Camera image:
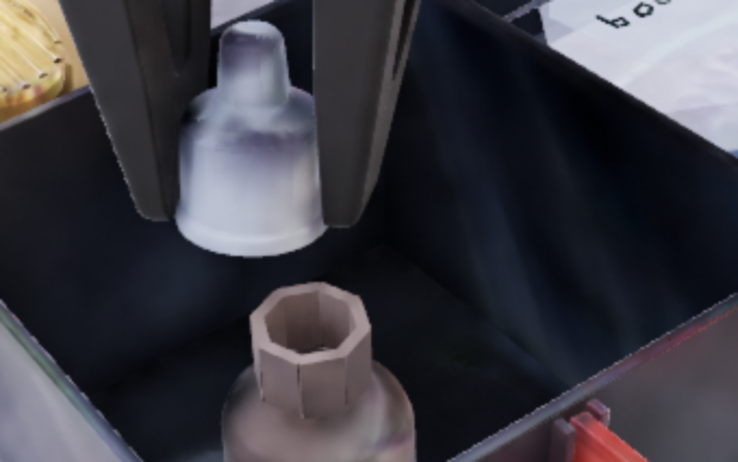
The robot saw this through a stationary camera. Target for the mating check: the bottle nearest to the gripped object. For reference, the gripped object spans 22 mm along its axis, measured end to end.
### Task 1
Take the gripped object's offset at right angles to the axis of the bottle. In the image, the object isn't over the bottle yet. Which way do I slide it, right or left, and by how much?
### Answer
Right, 5.5 mm
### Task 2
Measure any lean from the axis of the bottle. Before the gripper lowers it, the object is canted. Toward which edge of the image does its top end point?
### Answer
Right
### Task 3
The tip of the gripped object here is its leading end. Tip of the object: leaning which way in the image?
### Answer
Left
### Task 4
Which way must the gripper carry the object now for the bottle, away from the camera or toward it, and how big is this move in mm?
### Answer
Toward the camera, 9.9 mm.
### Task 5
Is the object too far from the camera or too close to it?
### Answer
Too far from the camera, by 9.9 mm.
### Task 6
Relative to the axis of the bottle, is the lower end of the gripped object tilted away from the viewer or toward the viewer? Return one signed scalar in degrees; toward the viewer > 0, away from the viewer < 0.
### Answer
+11
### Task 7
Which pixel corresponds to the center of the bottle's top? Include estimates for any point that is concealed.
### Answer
(310, 322)
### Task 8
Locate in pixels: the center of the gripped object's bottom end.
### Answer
(251, 219)
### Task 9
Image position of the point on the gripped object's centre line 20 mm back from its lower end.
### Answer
(251, 46)
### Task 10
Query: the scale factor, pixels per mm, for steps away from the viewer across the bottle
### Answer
6.5
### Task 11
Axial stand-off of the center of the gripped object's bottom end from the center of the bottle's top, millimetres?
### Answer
6.4 mm
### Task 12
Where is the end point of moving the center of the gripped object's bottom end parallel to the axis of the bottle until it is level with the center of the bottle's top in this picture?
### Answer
(255, 264)
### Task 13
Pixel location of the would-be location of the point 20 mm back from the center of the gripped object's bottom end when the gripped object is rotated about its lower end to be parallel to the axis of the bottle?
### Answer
(238, 66)
